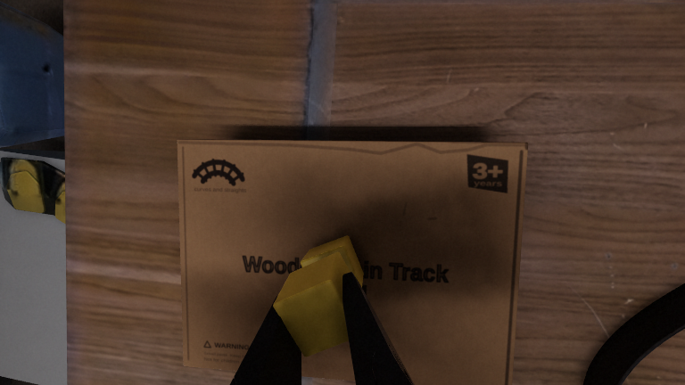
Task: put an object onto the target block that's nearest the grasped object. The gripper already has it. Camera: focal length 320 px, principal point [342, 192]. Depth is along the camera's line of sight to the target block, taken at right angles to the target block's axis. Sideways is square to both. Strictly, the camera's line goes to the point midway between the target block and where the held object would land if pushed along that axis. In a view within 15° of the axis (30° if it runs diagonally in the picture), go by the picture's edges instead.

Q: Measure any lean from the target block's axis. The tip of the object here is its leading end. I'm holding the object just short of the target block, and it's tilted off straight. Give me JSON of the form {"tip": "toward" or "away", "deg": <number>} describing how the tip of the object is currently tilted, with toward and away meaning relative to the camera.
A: {"tip": "toward", "deg": 8.6}
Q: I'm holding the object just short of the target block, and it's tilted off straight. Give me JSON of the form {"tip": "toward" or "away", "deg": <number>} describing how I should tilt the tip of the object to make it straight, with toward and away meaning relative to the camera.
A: {"tip": "away", "deg": 8.6}
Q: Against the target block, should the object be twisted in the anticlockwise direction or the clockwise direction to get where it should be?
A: clockwise
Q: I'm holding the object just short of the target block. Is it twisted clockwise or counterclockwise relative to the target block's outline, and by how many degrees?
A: Counterclockwise, 5.5 degrees.
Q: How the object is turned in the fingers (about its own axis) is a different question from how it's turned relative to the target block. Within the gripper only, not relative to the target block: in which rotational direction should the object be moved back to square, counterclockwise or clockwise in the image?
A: Clockwise
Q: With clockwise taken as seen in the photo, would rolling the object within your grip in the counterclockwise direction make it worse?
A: Yes
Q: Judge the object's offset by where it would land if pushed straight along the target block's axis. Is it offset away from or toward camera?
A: Toward
